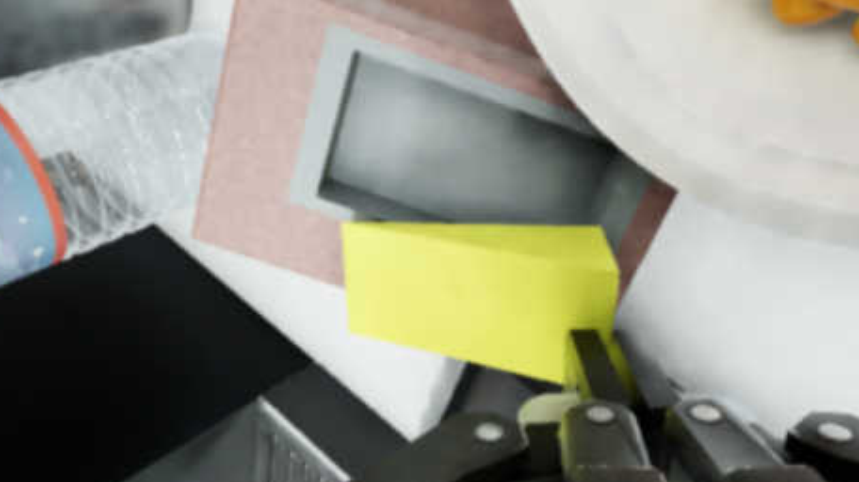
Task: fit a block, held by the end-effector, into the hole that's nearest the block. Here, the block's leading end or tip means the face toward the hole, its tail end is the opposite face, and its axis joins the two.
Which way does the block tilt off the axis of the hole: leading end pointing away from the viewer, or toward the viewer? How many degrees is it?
away, 1 degree

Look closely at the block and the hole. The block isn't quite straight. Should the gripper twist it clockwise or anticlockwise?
clockwise

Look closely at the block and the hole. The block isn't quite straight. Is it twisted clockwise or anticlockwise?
anticlockwise

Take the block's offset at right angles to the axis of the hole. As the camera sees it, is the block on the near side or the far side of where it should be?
the far side

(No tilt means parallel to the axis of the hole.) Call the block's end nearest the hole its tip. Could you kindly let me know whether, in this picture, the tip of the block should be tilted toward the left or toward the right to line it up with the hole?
The tip should be tilted toward the right.

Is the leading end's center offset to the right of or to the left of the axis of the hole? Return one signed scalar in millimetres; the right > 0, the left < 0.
+3

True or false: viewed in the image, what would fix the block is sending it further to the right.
False

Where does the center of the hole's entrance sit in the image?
(469, 175)

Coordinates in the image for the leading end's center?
(469, 281)

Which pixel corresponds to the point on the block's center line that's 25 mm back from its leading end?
(471, 330)

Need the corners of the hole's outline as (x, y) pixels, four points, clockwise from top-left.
(354, 49), (634, 151), (570, 285), (314, 197)

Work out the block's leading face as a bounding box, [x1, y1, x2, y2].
[341, 221, 601, 337]

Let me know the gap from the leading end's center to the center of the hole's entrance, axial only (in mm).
6 mm

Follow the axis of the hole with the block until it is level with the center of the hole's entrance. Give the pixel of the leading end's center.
(470, 271)

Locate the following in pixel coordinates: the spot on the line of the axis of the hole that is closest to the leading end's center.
(468, 183)
